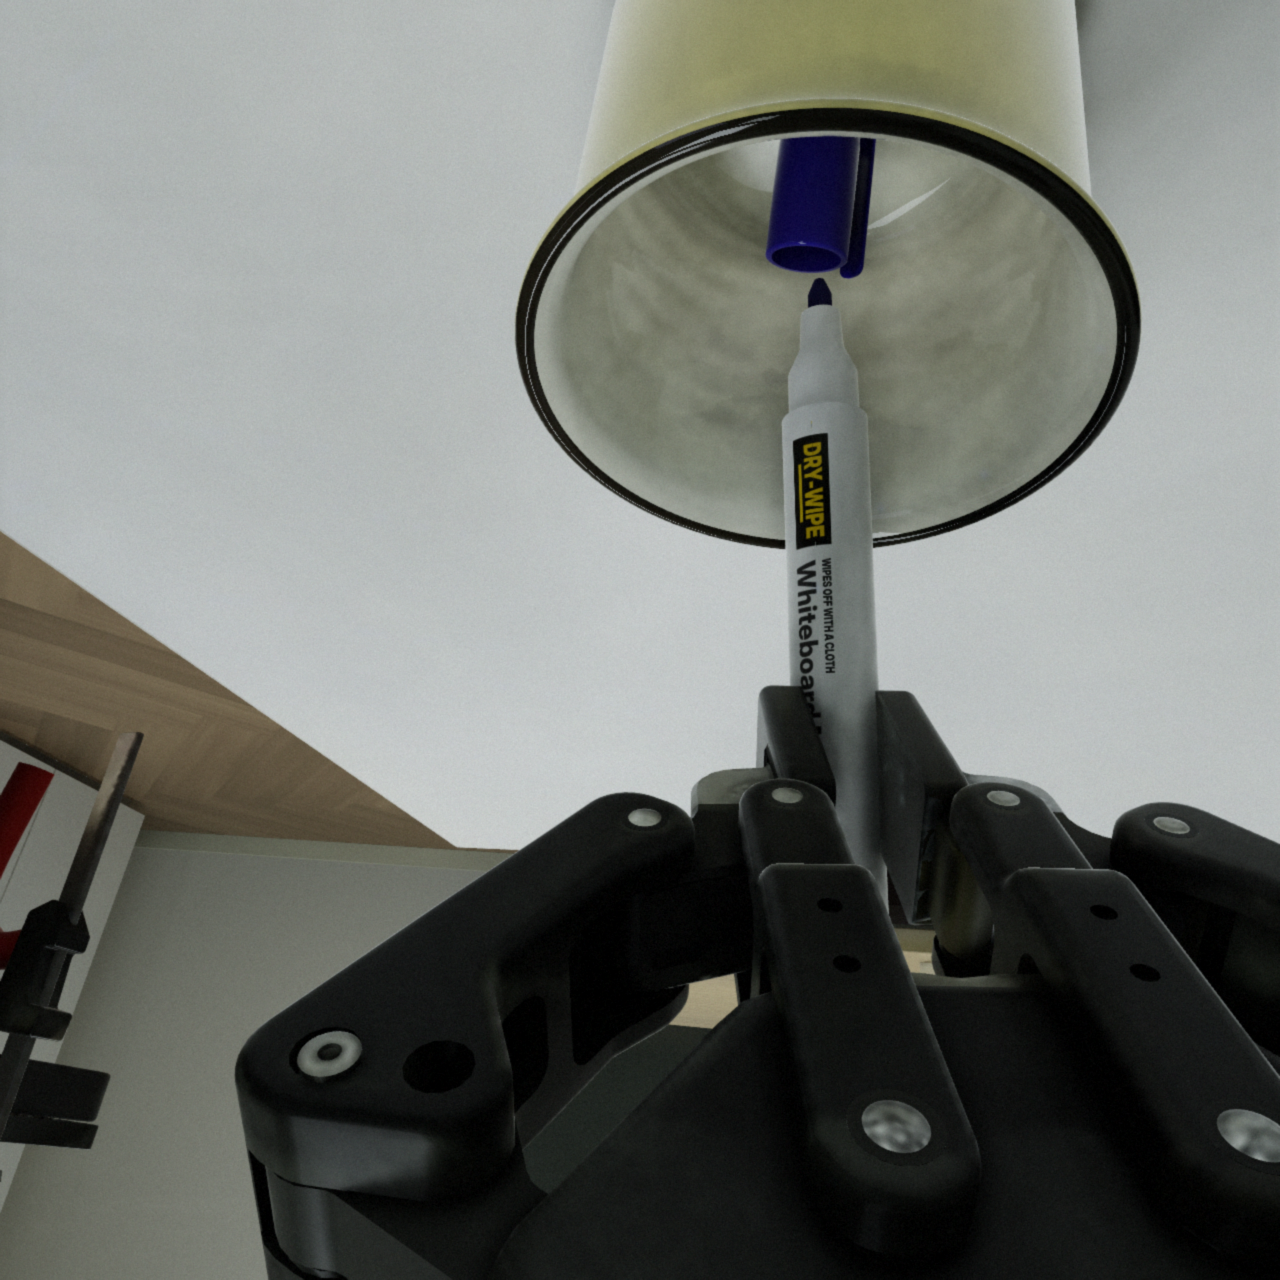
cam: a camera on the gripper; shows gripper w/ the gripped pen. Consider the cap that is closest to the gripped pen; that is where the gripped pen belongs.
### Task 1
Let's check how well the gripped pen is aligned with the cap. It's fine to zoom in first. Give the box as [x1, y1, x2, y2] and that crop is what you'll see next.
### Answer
[660, 150, 950, 440]
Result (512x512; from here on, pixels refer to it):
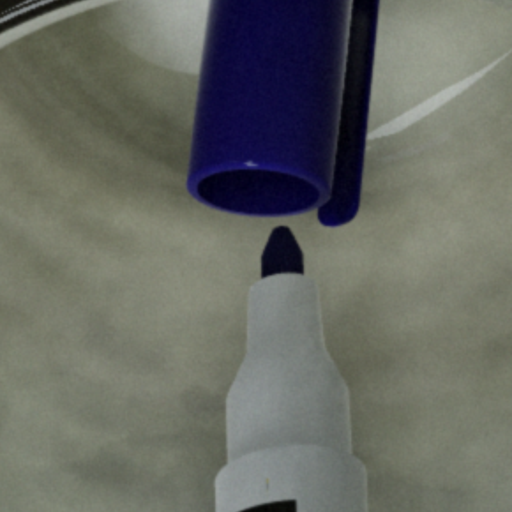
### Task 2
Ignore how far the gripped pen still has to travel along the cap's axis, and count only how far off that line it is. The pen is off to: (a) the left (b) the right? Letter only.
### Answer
b
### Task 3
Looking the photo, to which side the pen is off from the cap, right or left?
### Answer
Right
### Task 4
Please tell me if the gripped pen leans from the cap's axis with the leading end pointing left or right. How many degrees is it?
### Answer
8° left
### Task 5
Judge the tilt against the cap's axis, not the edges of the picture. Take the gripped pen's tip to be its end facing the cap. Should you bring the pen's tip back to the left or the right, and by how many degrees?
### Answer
The right, 8°
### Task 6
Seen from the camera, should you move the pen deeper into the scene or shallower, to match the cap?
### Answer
Deeper
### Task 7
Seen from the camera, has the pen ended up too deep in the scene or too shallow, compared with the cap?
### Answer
Too shallow
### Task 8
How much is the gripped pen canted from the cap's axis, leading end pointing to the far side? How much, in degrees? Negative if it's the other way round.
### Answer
+13
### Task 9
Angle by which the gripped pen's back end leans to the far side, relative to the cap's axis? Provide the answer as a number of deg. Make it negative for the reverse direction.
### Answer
-13
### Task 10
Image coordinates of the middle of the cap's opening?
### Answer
[257, 192]
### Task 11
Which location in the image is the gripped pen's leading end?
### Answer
[280, 227]
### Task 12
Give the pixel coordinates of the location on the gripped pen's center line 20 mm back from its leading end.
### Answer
[287, 401]
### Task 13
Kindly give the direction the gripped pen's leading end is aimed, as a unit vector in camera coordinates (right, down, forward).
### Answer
[0.01, -0.98, 0.22]
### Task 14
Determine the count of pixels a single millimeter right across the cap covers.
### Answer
9.3
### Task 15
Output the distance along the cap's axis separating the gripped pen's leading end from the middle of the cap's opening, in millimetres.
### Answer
5
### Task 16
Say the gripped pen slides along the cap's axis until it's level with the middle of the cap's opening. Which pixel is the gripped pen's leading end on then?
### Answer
[286, 176]
